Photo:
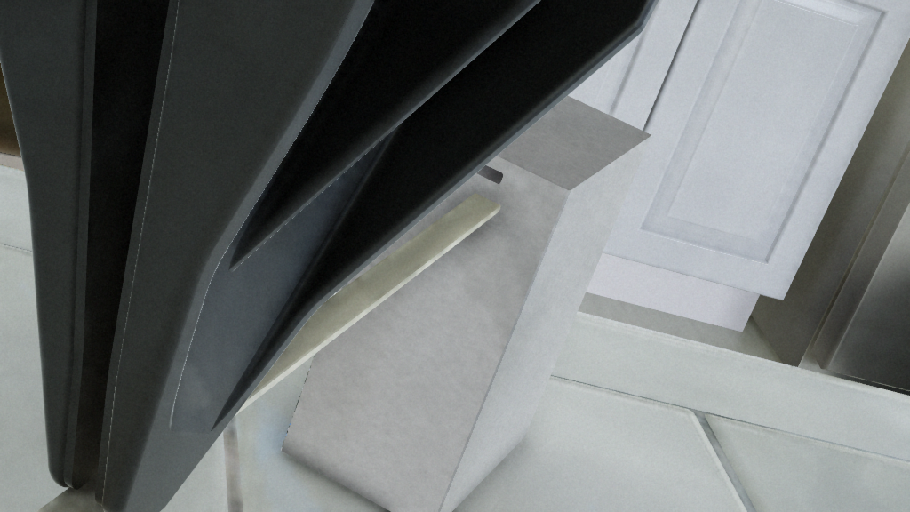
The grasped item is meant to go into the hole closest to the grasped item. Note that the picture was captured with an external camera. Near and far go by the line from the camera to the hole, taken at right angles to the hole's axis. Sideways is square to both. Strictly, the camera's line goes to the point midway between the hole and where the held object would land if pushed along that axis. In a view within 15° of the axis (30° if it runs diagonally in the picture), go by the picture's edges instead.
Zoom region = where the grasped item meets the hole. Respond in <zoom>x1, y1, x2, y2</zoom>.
<zoom>390, 120, 570, 300</zoom>
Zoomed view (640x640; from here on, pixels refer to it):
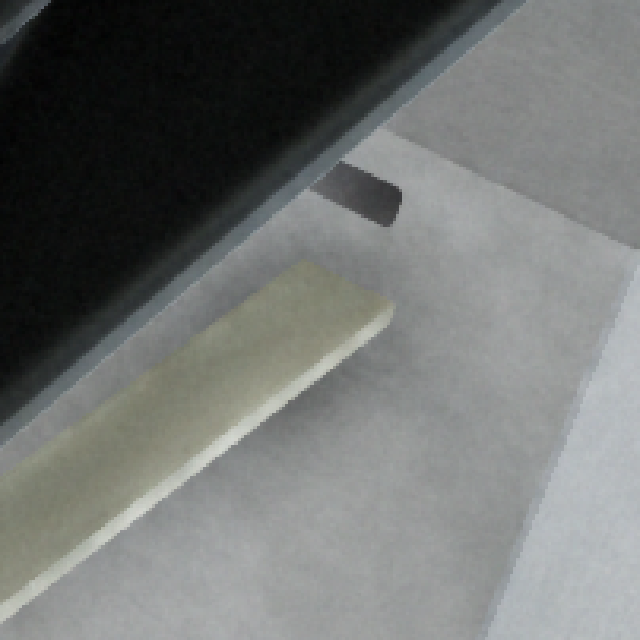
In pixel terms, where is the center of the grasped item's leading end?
(344, 292)
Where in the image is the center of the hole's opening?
(345, 184)
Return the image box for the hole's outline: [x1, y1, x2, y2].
[285, 140, 406, 229]
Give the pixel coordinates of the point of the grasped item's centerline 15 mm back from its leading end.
(207, 395)
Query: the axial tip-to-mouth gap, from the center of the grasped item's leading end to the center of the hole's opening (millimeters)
7.1
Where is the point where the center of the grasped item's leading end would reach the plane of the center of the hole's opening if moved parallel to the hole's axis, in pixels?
(399, 258)
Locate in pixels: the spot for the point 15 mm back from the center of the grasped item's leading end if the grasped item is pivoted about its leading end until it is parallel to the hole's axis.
(216, 369)
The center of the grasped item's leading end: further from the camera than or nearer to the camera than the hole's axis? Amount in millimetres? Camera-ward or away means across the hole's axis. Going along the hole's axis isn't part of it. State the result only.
0.5 mm nearer
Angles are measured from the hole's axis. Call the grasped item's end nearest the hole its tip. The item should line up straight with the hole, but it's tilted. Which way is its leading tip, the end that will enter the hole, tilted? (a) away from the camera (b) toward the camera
b
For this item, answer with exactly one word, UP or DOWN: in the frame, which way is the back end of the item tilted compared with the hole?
DOWN
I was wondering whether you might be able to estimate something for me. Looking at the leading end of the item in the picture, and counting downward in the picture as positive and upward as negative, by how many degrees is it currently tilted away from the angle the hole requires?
-3°
